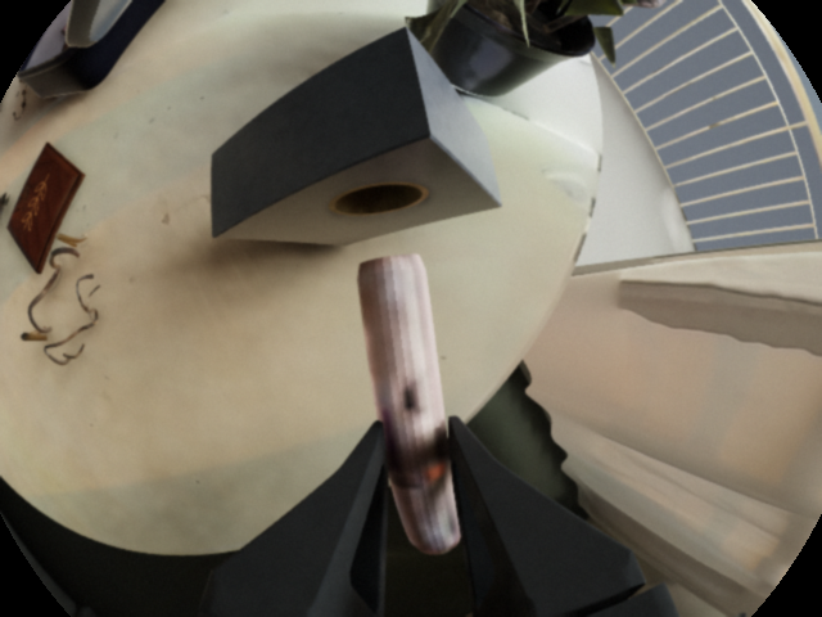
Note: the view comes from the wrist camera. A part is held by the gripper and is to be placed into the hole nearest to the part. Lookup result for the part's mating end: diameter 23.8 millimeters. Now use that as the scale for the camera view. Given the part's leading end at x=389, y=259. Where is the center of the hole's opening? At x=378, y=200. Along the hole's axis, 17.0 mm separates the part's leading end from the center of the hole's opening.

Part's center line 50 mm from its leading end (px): x=411, y=403
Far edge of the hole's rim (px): x=380, y=212
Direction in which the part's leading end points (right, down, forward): [-0.15, -0.99, -0.03]
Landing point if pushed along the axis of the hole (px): x=382, y=211
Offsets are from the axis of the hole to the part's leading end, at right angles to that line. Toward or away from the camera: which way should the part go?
Toward the camera
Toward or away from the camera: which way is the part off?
Away from the camera
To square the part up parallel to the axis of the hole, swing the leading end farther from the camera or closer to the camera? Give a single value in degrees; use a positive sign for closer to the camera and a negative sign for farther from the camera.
1
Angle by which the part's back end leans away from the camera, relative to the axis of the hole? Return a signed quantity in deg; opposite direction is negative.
-1
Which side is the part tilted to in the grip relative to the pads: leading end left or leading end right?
Left
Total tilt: 1°
